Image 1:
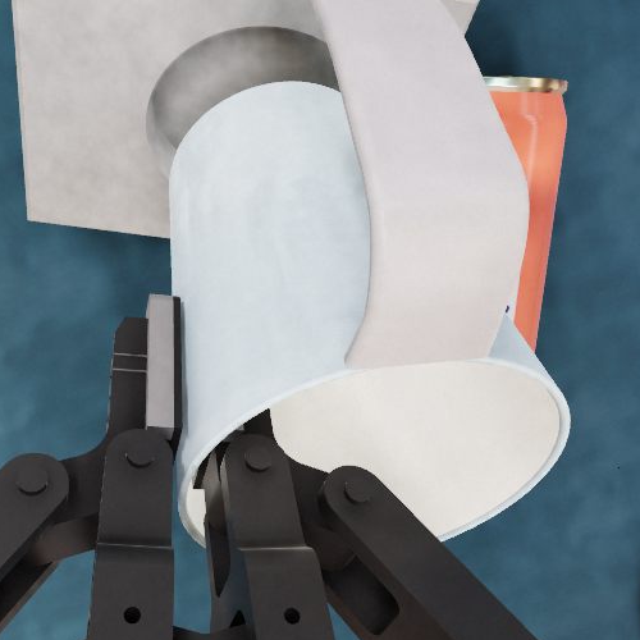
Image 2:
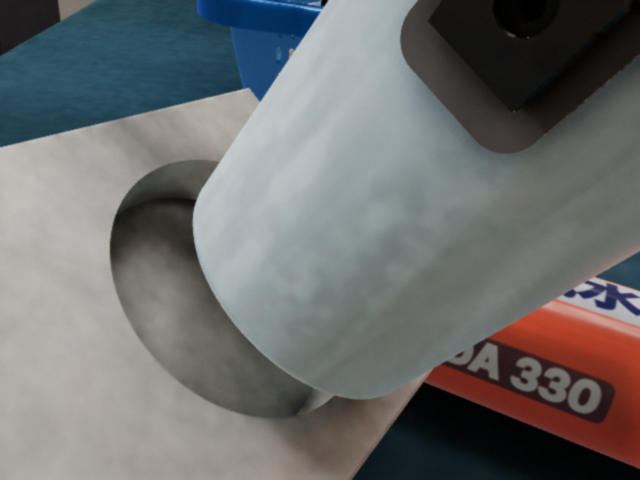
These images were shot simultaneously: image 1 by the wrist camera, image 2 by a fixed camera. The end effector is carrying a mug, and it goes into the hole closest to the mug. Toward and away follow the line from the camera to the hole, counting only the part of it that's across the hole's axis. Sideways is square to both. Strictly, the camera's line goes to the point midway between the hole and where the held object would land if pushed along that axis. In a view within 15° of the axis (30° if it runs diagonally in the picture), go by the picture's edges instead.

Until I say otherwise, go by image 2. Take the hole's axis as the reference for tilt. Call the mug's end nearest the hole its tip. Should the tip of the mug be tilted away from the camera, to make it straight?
Yes
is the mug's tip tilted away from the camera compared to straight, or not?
no
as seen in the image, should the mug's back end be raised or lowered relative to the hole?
it should be lowered.
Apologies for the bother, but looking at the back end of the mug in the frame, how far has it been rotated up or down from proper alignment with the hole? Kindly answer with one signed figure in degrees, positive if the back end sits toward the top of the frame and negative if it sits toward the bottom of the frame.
+3°
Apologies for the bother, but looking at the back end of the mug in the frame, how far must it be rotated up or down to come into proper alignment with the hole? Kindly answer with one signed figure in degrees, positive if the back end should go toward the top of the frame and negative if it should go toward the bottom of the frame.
-3°
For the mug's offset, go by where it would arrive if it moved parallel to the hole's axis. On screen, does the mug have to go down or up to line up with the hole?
Up
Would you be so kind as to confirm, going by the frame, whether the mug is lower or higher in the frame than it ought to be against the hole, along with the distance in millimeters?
Lower, 9 mm
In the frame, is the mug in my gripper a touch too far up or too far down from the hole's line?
down
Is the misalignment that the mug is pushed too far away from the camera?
Yes
